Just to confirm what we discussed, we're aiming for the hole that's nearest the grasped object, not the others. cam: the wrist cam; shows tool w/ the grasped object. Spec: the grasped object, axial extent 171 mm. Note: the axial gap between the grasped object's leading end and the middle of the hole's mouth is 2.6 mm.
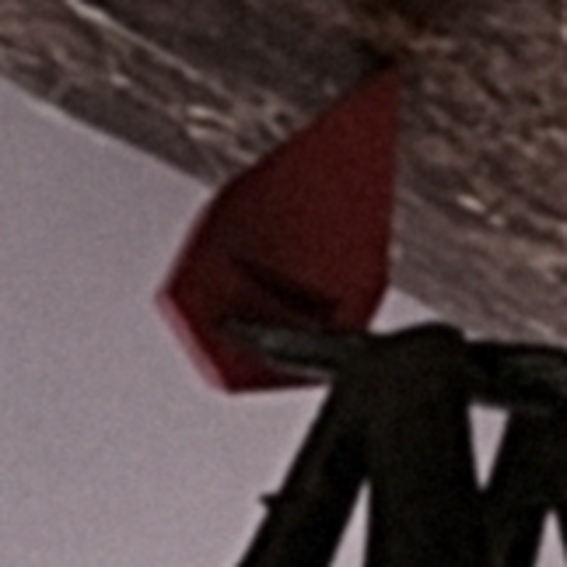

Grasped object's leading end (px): [250, 343]
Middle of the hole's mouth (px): [283, 287]
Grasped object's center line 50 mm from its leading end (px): [359, 356]
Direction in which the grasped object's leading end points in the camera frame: [-0.59, -0.07, 0.80]
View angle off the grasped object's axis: 22°
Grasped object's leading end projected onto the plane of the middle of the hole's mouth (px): [248, 343]
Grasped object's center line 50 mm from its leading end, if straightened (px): [315, 346]
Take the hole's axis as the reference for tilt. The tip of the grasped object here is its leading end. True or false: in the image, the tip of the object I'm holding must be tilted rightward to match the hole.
True
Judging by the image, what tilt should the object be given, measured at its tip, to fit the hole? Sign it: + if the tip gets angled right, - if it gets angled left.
9°
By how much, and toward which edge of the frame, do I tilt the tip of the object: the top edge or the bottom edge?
2° toward the bottom edge
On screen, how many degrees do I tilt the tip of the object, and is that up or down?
2°, down
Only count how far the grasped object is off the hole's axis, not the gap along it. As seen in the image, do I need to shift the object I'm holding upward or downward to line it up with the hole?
upward
